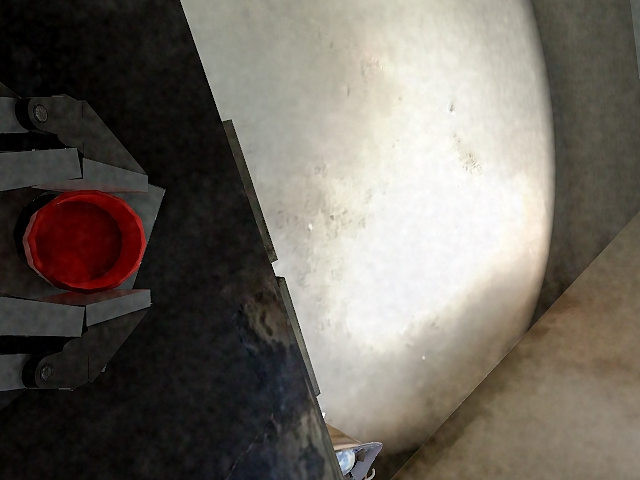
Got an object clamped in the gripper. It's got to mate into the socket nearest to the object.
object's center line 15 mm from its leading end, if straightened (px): (85, 242)
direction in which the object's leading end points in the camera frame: [-0.62, 0.01, 0.79]
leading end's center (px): (78, 242)
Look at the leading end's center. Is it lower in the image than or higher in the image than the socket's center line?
lower
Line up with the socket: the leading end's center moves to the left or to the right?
left
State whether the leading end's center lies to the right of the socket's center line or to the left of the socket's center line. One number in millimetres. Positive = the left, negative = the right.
-2
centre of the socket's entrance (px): (71, 235)
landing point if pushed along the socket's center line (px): (76, 242)
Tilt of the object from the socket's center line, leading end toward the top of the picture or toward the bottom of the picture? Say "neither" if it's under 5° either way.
neither
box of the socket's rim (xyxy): [13, 188, 122, 283]
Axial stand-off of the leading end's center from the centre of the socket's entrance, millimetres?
Hard to tell from nearly end-on: probably 0 to 16 mm. A side view would settle it.
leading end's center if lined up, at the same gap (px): (72, 235)
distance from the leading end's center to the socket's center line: 3 mm
